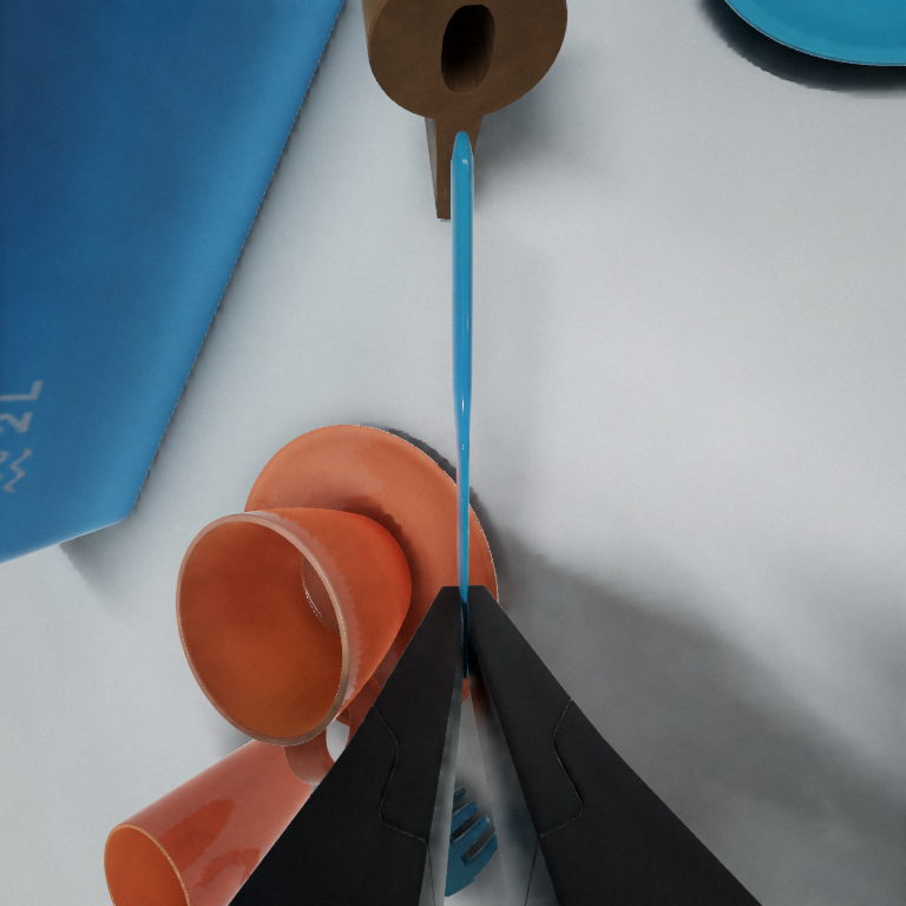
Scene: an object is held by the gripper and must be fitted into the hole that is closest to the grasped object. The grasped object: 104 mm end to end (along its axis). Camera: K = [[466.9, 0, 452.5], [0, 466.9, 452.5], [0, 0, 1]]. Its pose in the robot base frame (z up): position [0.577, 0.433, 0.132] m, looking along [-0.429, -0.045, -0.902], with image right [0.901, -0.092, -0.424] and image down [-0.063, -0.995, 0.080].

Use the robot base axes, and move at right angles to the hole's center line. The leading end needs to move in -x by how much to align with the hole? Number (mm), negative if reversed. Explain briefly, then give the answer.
Move right ≈ 2.6 mm, along [0.95, 0.04, -0.32]
Move away from the camera ≈ -4.1 mm, along [-0.32, -0.01, -0.95]
x: 2.6 × 0.95 + -4.1 × -0.32 = 3.8 mm
So: -3.8

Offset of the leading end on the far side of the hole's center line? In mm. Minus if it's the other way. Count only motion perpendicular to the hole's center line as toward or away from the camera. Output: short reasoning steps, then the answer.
Leading end at x=461, y=135, hole at x=467, y=53
Gap along the axis ≈ 10.3 mm
Pushed straight in, it lands at x=454, y=75
Its miss has a component of 19.2 px away from the camera
Scale that way ≈ 4.66 px/mm
Offset = 19.2 / 4.66 = 4.1 mm
So: +4.1

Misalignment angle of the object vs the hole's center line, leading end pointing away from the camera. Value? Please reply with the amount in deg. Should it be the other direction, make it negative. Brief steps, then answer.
If it were straight, the object would be seen about 58° from end-on
It's seen about 68° from end-on
Its rear end leans 68 - 58 = 10° away from the camera, so its leading end points towards the camera
So: -10

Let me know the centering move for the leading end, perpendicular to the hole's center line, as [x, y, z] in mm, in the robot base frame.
[3.8, 0.1, 3.1]

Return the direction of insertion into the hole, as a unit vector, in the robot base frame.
[-0.04, 1.00, 0.00]

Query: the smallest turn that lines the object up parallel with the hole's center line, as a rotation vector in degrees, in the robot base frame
[-6, 0, 11]

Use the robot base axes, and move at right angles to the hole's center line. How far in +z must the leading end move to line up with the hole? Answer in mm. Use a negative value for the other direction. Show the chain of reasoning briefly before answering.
Move right ≈ 2.6 mm, along [0.95, 0.04, -0.32]
Move away from the camera ≈ -4.1 mm, along [-0.32, -0.01, -0.95]
z: 2.6 × -0.32 + -4.1 × -0.95 = 3.1 mm
So: +3.1

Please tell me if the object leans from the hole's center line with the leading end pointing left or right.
Right

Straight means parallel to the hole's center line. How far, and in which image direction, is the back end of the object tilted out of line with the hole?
8° to the left
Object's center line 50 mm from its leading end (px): x=461, y=419
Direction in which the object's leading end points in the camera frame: [0.00, -0.98, -0.20]
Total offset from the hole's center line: 4.9 mm
